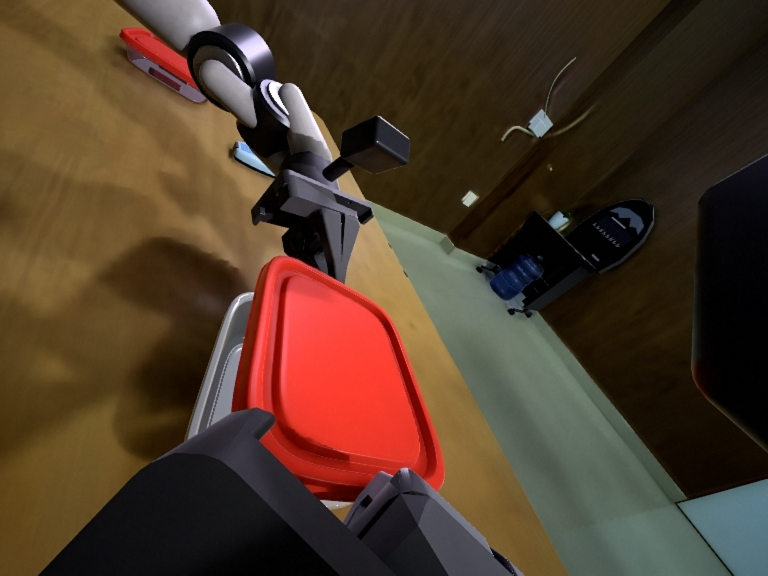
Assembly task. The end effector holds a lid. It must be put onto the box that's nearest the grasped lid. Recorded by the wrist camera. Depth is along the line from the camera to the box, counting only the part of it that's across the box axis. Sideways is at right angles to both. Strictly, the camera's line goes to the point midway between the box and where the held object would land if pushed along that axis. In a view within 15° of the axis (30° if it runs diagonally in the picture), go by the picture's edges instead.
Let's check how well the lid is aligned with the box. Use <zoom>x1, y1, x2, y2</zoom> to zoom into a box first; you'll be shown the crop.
<zoom>40, 110, 470, 540</zoom>
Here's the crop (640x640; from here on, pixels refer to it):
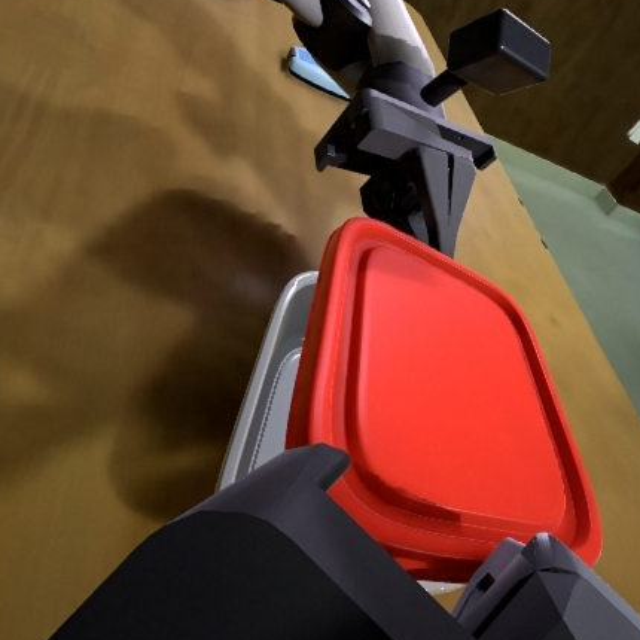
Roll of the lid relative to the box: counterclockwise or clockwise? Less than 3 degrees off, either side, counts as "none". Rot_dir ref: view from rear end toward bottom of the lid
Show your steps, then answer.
Across its bottom, its midline runs from (309, 314) to (548, 409)
Matched to the box, that would run from (308, 317) to (547, 407)
So it's rolled about 1° clockwise
Final answer: none
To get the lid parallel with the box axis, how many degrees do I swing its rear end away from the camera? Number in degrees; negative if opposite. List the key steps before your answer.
If it were straight, the lid would be seen about 46° from end-on
It's seen about 56° from end-on
Its rear end leans 56 - 46 = 10° away from the camera, so its bottom points toward the camera
Final answer: -10
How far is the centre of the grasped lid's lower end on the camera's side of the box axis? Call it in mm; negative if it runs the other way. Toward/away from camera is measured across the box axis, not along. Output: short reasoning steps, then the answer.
Bottom at (449, 370), box at (384, 404)
Gap along the axis ≈ 50.8 mm
Pushed straight on, it lands at (392, 426)
Its miss has a component of 9.5 px toward the camera
Scale that way ≈ 1.83 px/mm
Offset = 9.5 / 1.83 = 5.2 mm
Final answer: 5.2
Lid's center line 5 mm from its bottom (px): (457, 363)
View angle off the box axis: 37 degrees
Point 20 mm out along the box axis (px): (404, 383)
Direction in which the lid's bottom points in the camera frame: [-0.65, 0.68, 0.32]
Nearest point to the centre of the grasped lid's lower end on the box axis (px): (438, 346)
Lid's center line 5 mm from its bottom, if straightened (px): (456, 364)
